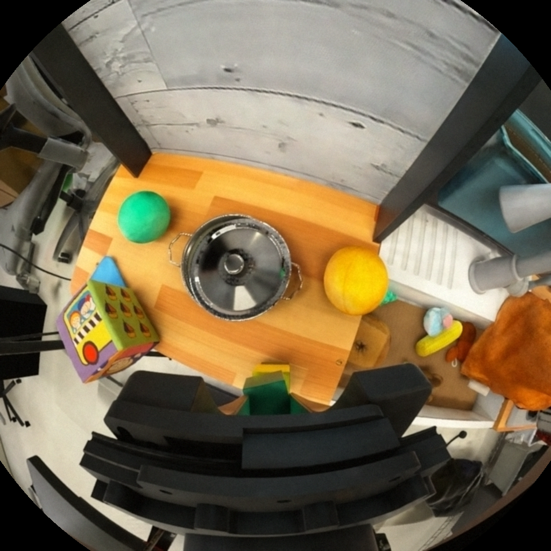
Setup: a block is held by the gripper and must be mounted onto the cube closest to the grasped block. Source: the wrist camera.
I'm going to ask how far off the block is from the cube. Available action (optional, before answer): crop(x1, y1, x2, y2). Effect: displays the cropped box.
crop(230, 350, 330, 450)
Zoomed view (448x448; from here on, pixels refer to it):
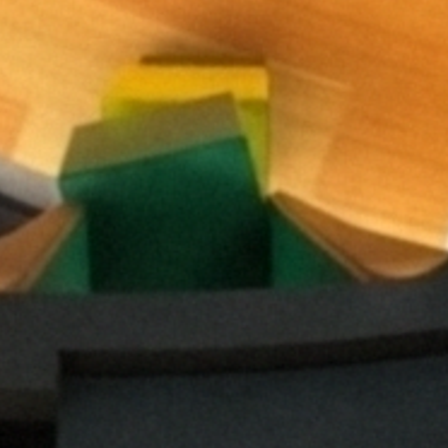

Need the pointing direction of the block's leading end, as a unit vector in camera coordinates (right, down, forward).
[-0.04, 0.17, 0.99]

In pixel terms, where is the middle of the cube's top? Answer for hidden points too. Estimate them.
(183, 177)

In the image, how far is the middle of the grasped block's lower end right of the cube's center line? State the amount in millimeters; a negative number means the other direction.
-1.8

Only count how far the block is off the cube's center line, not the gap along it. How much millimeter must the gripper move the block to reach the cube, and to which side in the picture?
1.8 mm to the right

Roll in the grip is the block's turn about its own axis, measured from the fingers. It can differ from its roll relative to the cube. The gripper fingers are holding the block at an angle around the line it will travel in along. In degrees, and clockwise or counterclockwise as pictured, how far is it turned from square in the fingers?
13 degrees, counterclockwise

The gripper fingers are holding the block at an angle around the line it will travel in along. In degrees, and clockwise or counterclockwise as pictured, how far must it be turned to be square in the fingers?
13 degrees, clockwise

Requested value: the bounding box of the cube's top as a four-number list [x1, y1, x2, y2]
[99, 97, 268, 252]

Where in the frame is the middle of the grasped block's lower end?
(172, 182)

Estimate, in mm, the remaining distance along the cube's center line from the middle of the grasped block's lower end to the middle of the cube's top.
1.7 mm

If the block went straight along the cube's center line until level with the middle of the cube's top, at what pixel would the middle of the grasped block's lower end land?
(172, 179)

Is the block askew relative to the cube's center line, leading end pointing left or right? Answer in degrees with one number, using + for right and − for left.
-5

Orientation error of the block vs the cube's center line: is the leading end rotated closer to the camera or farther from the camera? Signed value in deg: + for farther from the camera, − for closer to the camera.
1

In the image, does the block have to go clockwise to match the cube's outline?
Yes.

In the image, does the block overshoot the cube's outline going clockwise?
No.

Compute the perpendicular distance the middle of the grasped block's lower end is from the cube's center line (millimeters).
1.9 mm
